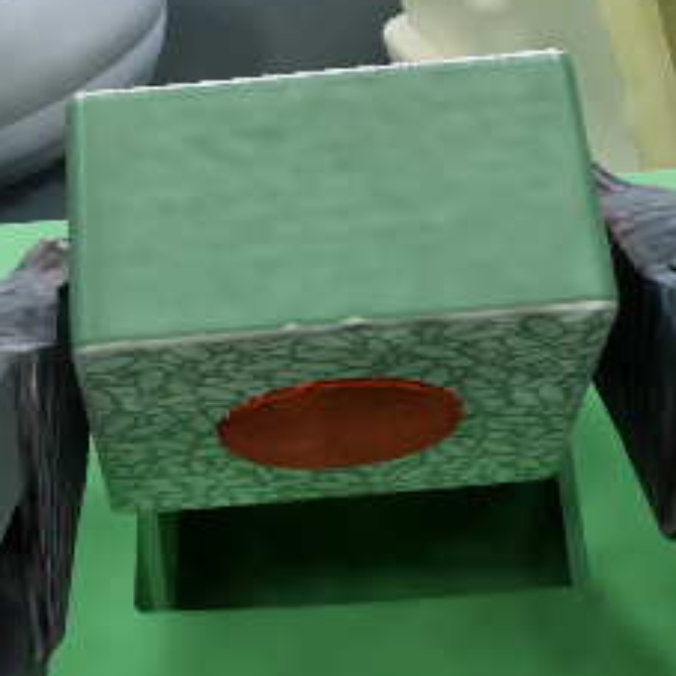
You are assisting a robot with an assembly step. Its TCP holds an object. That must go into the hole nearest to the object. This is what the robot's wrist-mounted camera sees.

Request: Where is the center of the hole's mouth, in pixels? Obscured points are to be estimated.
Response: (354, 479)
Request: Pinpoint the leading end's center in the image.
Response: (322, 377)
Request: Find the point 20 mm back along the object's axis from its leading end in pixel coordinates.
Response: (322, 287)
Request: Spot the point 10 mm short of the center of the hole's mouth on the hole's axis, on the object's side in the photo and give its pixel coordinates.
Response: (344, 421)
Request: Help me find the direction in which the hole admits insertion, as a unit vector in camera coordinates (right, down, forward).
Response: [0.11, 0.68, 0.73]
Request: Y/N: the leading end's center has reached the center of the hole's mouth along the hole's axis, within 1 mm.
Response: no
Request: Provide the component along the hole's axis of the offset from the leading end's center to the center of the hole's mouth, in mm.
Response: 9
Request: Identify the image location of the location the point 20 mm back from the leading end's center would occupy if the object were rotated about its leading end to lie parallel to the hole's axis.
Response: (299, 243)
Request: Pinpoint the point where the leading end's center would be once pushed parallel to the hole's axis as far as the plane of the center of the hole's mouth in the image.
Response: (331, 431)
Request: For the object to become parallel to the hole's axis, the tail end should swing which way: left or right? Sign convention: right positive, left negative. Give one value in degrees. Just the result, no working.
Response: -4
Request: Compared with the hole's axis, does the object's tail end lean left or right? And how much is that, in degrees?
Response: 4° right
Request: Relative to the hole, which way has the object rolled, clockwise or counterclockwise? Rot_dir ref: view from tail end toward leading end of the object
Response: counterclockwise
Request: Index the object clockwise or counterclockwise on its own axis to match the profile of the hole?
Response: clockwise
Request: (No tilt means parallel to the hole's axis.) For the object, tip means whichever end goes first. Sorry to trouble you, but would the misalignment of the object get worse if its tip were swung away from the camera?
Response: Yes
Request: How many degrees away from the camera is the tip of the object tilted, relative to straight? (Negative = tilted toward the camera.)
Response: 12°
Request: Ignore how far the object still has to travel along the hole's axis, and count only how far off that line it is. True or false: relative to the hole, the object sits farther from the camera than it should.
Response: True
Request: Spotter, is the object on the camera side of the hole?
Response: No
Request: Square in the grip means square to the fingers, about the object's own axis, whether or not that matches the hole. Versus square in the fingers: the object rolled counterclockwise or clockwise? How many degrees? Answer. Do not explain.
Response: 1° clockwise
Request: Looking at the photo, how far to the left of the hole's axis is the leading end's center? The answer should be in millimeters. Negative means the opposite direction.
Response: 1
